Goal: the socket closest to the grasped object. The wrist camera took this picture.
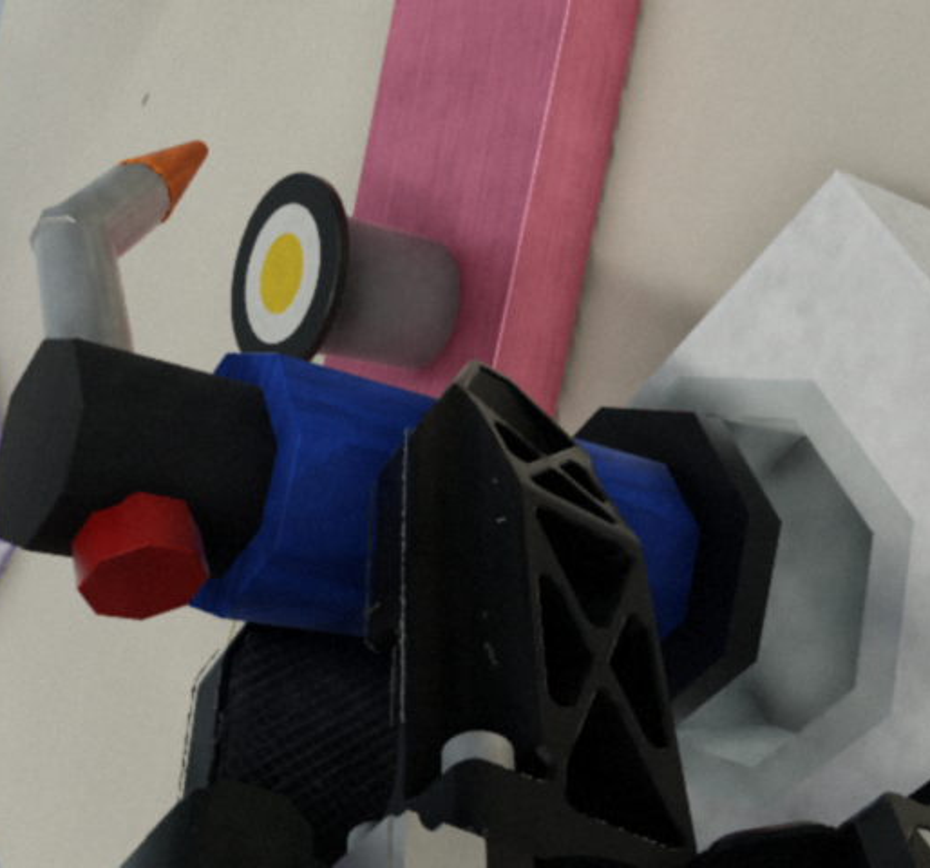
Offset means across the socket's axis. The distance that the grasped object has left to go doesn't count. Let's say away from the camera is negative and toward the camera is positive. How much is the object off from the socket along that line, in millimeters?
-10.6 mm

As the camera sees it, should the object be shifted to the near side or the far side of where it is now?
the near side

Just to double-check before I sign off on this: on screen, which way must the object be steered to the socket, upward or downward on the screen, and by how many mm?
Downward, 1.4 mm

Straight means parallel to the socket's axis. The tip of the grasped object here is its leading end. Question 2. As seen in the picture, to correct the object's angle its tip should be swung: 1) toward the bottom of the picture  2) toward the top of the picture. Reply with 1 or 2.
2
